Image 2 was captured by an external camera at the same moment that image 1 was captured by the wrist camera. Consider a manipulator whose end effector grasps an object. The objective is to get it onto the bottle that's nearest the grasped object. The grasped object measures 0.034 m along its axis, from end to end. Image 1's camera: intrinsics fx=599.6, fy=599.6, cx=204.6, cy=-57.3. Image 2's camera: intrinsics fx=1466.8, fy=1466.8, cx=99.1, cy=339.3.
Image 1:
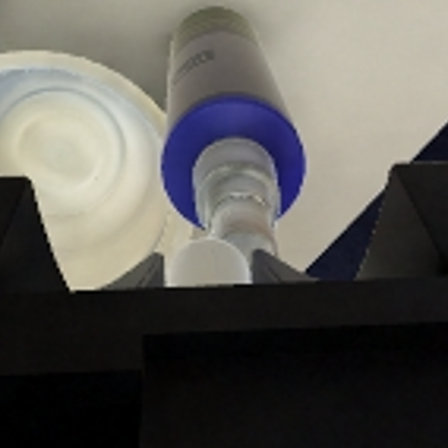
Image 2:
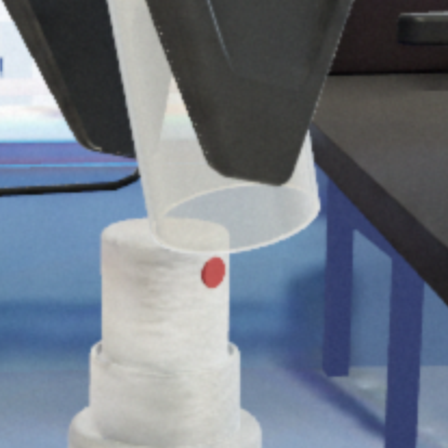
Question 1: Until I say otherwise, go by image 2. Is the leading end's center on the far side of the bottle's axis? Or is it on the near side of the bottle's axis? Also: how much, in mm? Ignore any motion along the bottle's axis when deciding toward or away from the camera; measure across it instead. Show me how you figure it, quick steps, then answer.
Image 2: leading end at [234, 217], bottle at [165, 229]
Image 1: leading end at [208, 282], bottle at [247, 264]
Let g be the gap along the axis, d the offset away from image 2's camera, and s the offset to the right in image 2
s ≈ 9.2 mm
In image 2 it looks 1.4 mm out along the axis: 0.98 g + 0.21 d - 0.01 s = 1.4
In image 1 it looks -10.7 mm across the axis (right is positive): 0.62 d - 0.78 s = -10.7
Solving: g = 2.7 mm, d = -5.7 mm
Final answer: 5.7 mm to the near side

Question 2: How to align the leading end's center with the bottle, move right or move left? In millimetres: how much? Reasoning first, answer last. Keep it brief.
Leading end at [234, 217], bottle at [165, 229]
Gap along the axis ≈ 2.7 mm
Pushed straight on, it lands at [234, 238]
Its miss has a component of 69.1 px right
Scale that way ≈ 7.54 px/mm
Offset = 69.1 / 7.54 = 9.2 mm
Final answer: 9.2 mm left

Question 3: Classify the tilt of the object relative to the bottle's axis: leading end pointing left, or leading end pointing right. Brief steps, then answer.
Leading end at [234, 217]
10 mm back along its center line: [222, 146]
If it were straight, that would be at [235, 141]
The difference has a component of 13.0 px left
At about 7.85 px/mm, that's 13.0 / 7.85 = 1.7 mm
Its rear end leans asin(1.7 / 10) = 10° that way, so its leading end points right
Final answer: Right

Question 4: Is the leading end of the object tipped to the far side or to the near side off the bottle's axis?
Far side

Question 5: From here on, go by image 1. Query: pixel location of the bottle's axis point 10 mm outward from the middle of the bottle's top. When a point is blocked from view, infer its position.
[251, 290]

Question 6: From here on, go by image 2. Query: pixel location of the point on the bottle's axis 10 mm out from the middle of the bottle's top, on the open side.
[165, 155]

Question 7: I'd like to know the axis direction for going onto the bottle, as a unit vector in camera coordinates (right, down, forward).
[0.02, 0.96, 0.29]

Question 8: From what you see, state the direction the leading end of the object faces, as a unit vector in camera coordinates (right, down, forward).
[0.19, 0.87, 0.45]

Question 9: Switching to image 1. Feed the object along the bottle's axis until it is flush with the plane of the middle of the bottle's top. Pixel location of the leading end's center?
[208, 275]

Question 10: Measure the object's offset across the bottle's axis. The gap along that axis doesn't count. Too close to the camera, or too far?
Too far.

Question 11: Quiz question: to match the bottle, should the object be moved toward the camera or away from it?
Toward it

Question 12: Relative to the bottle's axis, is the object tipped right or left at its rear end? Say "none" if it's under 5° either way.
none
